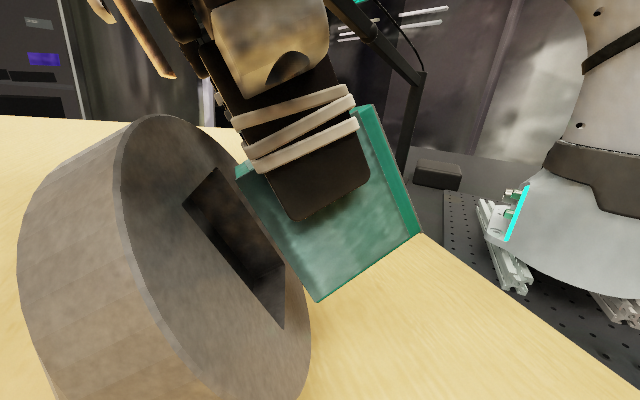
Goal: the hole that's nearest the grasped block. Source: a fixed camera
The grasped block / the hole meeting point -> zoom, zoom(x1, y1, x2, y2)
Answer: zoom(100, 20, 480, 400)
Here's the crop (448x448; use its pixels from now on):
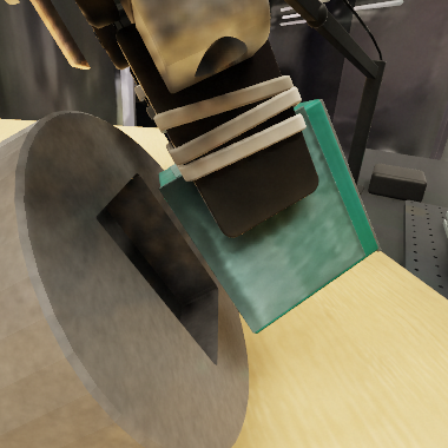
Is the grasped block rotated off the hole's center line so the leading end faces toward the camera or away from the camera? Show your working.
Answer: If it were straight, the grasped block would be seen about 73° from end-on
It's seen about 87° from end-on
Its rear end leans 87 - 73 = 14° away from the camera, so its leading end points toward the camera
So: toward
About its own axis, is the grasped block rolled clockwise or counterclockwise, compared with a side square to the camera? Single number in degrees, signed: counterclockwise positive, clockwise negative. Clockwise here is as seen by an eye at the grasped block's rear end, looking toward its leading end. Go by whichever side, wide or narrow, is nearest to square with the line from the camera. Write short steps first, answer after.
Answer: Across its leading end, its midline runs from [156, 179] to [240, 308]
Square to the camera, that would run from [159, 180] to [245, 319]
So it's rolled about 21° counterclockwise
So: 21
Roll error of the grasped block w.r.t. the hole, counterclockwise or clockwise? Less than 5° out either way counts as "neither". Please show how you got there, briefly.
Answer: Across its leading end, its midline runs from [156, 179] to [240, 308]
Matched to the hole, that would run from [157, 180] to [239, 306]
So it's rolled about 2° clockwise
So: neither
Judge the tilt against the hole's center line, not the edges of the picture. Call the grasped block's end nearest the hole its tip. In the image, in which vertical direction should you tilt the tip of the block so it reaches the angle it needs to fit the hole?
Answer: Up
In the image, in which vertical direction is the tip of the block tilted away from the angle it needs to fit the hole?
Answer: Down
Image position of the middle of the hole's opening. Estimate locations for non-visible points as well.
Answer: [174, 263]
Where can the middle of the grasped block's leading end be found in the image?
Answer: [202, 250]
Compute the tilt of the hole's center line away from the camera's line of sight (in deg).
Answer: 68°
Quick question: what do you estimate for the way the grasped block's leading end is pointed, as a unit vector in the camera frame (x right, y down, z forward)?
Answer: [-0.84, 0.52, -0.17]
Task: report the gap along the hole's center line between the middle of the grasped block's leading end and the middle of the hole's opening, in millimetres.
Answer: 7.7 mm
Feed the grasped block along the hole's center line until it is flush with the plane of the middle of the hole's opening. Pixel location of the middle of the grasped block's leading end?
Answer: [174, 263]
